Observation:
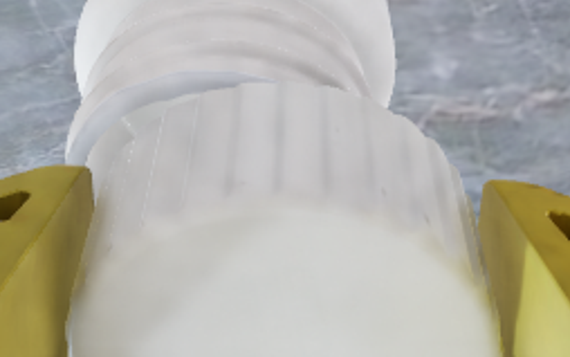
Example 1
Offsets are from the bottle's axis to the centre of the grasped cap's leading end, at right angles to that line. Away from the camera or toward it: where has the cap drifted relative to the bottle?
Away from it
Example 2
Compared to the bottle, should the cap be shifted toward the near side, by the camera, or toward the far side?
Toward the near side, 2 mm.
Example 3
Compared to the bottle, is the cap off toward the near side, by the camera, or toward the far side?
Toward the far side, 2 mm.
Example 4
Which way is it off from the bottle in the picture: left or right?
Right
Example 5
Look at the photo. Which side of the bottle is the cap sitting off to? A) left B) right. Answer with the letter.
B
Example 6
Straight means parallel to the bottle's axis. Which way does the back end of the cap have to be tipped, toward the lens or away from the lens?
Away from the lens
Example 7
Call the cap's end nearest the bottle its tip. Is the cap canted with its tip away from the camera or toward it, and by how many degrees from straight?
Tip away from the camera, 4°
